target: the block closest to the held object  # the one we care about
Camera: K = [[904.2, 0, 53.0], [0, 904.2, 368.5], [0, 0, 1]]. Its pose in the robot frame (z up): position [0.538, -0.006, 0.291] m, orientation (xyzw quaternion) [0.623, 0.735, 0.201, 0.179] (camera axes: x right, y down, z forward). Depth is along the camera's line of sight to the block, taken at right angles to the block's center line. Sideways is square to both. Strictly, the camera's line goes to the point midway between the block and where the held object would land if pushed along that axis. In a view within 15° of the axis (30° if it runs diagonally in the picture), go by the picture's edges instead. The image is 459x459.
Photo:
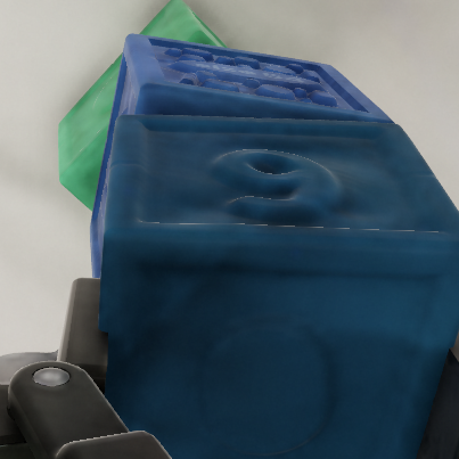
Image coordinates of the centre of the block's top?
(238, 228)
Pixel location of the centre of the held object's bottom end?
(239, 242)
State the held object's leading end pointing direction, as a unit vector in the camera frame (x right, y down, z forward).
[0.09, -0.56, 0.82]
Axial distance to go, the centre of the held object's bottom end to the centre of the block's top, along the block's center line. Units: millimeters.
6.6 mm
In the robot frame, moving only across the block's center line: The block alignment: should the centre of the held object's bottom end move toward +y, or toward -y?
+y
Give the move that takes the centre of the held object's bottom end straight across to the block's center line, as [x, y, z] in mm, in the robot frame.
[-0.6, 0.7, 0.0]
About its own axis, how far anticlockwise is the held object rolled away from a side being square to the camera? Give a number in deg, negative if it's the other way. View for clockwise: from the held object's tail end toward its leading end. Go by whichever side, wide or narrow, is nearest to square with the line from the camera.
-16
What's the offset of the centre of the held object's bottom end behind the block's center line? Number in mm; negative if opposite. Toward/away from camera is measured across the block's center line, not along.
+0.1
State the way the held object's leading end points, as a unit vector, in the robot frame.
[-0.06, 0.06, -1.00]
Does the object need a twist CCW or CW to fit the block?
It needs an 8° twist CW.
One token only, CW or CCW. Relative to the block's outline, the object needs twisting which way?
CW
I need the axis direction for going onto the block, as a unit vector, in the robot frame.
[0.00, 0.00, -1.00]
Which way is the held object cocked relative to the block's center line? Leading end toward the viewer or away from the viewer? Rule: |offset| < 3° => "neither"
neither
